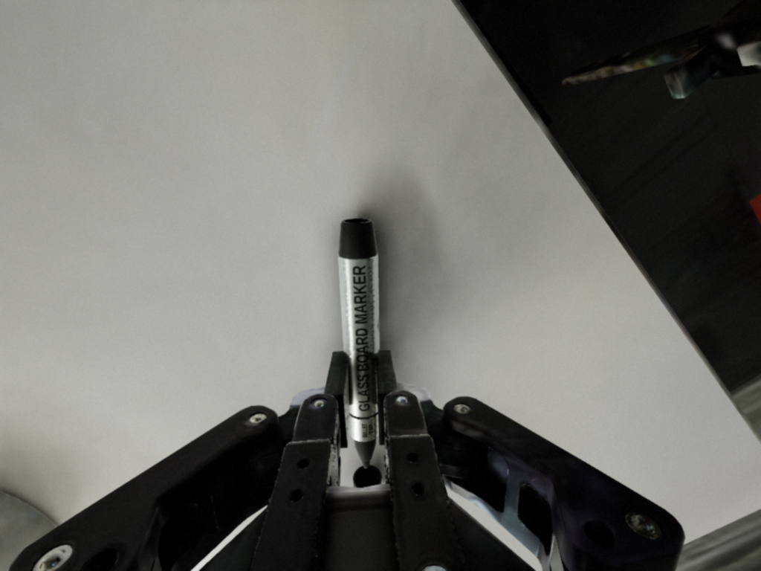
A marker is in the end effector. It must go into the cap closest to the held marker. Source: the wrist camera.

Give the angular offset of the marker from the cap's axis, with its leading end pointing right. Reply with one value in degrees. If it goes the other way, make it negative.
0
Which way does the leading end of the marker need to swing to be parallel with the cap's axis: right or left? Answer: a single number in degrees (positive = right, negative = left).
0
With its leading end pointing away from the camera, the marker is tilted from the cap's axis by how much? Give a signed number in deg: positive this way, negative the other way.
-3
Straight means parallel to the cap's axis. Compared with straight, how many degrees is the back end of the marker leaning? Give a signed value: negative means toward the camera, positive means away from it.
+3°
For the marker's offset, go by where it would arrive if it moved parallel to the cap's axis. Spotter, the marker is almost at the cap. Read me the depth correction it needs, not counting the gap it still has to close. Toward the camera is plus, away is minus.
-8.2 mm
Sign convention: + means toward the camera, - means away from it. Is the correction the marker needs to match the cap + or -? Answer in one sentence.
The correction is -.
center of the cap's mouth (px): (367, 477)
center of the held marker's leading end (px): (366, 467)
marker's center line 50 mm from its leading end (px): (362, 382)
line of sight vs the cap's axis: 38°
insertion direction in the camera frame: [0.02, 0.92, 0.40]
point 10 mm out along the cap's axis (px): (366, 464)
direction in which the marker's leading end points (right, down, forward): [0.01, 0.94, 0.35]
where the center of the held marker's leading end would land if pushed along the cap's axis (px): (367, 492)
